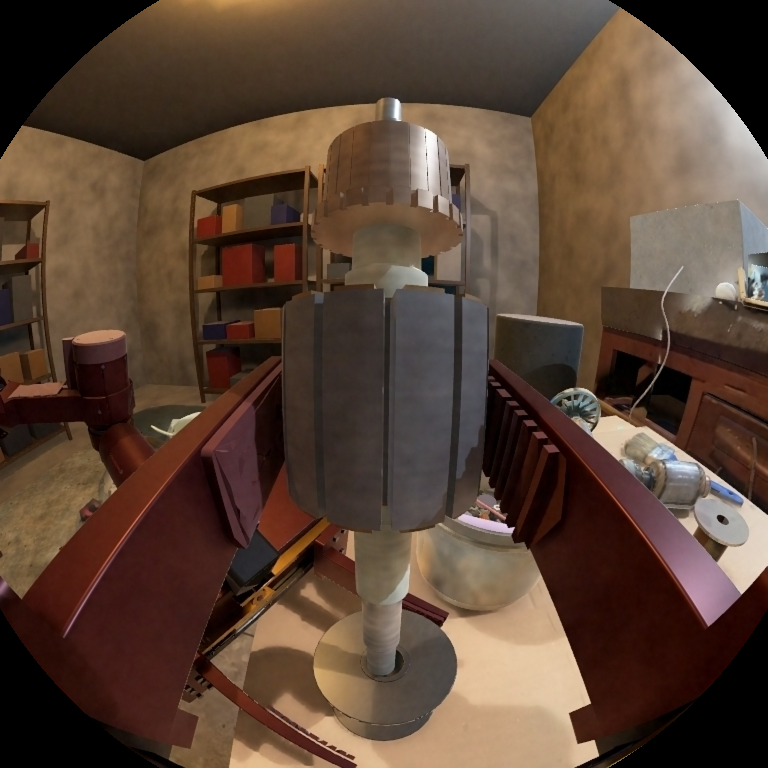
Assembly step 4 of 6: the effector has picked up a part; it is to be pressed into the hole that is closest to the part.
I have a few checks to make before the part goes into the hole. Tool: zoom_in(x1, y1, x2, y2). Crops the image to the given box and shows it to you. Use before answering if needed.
zoom_in(320, 620, 420, 720)
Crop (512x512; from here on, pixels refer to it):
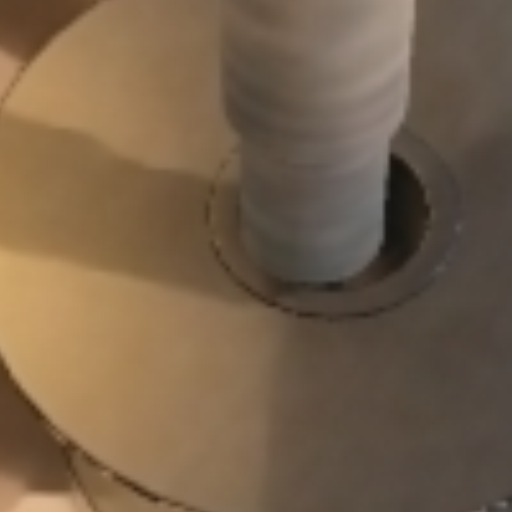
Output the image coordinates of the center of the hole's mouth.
[334, 211]
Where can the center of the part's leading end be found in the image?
[312, 238]
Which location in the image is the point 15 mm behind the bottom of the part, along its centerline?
[314, 130]
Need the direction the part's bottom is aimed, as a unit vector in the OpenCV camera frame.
[-0.01, 1.00, 0.08]
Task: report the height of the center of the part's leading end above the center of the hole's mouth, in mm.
2.9 mm
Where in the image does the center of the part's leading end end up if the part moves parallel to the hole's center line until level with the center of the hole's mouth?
[312, 250]
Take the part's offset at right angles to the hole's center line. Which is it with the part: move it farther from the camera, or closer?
Move it farther from the camera, 3.5 mm.
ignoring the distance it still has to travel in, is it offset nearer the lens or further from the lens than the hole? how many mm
nearer the lens, 3.5 mm
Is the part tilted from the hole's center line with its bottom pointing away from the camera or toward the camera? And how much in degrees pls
Toward, 12 degrees
